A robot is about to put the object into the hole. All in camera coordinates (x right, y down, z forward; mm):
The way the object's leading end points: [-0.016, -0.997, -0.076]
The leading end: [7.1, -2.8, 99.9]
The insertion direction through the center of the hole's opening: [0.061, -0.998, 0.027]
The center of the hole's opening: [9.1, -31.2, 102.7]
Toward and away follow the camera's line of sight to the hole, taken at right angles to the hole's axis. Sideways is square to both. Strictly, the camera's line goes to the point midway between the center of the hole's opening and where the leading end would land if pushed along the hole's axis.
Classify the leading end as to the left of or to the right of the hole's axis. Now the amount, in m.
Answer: 0.0001 m left

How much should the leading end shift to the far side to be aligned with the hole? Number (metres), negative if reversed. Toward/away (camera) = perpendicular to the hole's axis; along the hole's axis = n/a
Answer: 0.0020

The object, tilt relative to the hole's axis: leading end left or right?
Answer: left

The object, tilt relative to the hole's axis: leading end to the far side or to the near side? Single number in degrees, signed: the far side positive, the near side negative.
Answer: -6
